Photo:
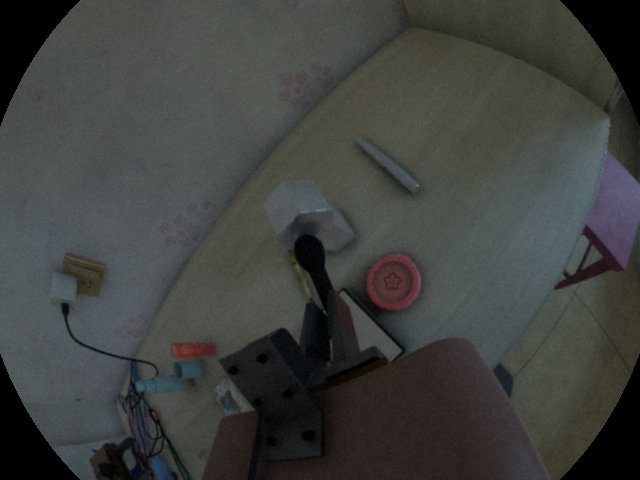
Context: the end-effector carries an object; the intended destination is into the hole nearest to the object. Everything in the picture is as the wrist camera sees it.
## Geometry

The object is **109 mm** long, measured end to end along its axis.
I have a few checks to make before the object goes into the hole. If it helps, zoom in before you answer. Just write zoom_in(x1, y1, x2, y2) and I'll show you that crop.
zoom_in(250, 200, 360, 310)
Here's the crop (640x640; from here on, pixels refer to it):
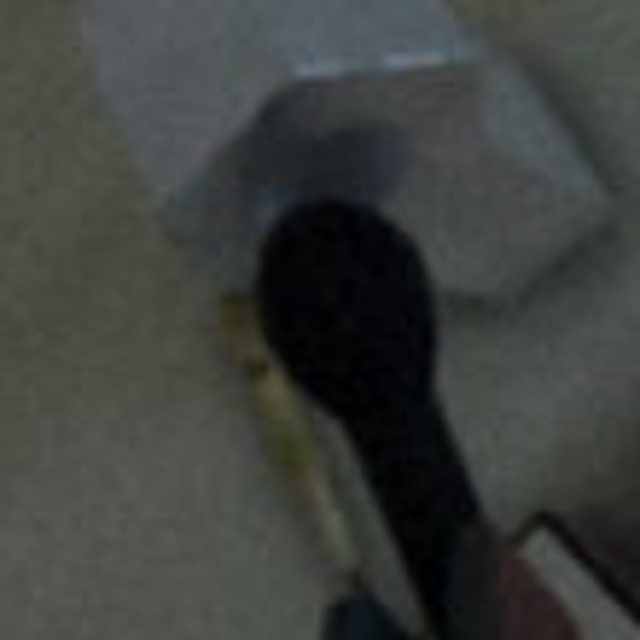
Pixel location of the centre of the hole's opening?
(335, 182)
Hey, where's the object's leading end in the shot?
(308, 213)
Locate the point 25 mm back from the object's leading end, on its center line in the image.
(360, 342)
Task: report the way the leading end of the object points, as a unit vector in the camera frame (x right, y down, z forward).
[-0.35, -0.78, 0.52]
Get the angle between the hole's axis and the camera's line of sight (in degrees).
59
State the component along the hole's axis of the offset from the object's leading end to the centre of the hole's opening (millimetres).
3
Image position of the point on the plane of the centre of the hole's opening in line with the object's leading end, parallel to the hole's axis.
(301, 200)
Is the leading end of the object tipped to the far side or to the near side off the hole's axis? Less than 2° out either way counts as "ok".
Far side
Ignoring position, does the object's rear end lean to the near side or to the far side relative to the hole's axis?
Near side
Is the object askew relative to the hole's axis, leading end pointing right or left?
Right
